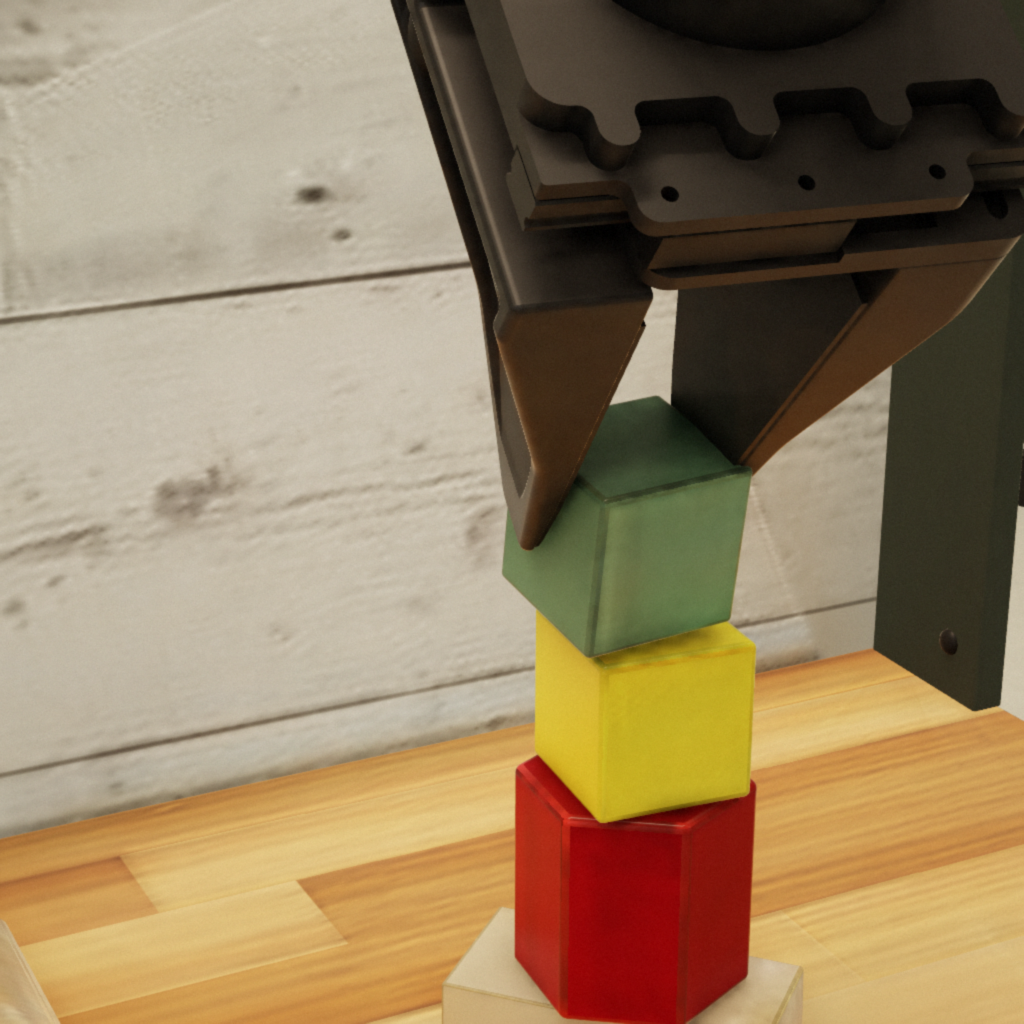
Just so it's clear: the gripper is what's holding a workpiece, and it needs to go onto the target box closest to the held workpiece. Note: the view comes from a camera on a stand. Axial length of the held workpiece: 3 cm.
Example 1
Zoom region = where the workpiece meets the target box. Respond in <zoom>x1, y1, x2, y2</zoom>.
<zoom>300, 280, 800, 780</zoom>
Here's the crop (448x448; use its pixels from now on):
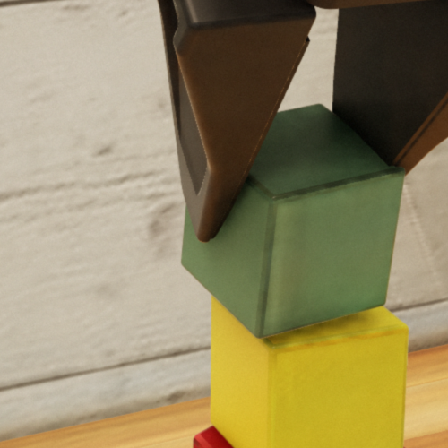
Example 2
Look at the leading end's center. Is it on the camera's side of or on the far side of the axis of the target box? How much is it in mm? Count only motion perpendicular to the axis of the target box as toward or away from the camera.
1.1 mm to the camera's side
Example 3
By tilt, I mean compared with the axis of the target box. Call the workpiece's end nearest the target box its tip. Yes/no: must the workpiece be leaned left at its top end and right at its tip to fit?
yes
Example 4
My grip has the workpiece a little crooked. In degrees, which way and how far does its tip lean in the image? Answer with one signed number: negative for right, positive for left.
5°
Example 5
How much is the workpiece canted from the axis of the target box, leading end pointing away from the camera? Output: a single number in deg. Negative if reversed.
9
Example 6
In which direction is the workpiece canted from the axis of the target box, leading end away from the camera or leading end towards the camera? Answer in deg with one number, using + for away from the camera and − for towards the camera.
9
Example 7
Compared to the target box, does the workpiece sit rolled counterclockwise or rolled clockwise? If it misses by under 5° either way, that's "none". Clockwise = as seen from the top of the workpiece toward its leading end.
counterclockwise
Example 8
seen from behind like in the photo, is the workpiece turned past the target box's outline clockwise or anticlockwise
anticlockwise
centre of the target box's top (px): [309, 306]
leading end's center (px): [282, 286]
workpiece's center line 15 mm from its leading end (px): [290, 218]
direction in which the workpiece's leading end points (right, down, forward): [-0.08, 0.86, 0.50]
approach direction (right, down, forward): [0.00, 0.94, 0.35]
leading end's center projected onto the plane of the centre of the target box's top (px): [281, 308]
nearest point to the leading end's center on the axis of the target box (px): [310, 284]
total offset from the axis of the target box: 5.4 mm
